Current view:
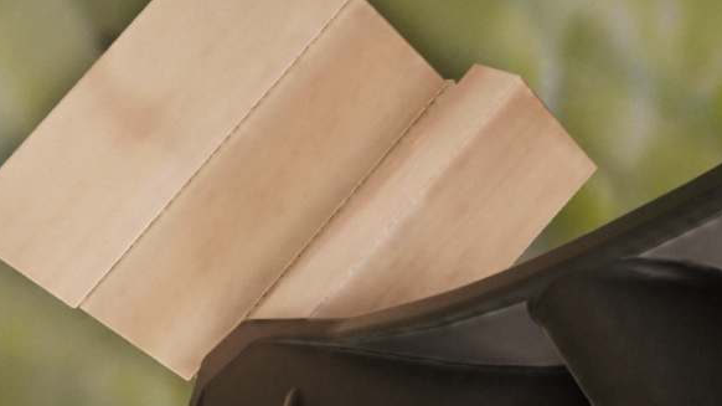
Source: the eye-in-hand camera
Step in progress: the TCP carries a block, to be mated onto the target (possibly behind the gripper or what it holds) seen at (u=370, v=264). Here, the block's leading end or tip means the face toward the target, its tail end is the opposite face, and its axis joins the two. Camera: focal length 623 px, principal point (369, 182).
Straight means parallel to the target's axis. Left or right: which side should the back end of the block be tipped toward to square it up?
Left

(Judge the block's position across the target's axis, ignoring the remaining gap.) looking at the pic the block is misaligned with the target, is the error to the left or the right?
to the right

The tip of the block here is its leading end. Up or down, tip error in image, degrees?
Up 9°

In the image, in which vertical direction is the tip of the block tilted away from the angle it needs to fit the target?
Up

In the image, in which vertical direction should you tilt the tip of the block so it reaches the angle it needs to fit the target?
Down

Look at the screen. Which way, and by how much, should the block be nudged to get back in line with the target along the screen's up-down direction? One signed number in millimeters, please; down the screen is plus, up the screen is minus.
+3.0 mm
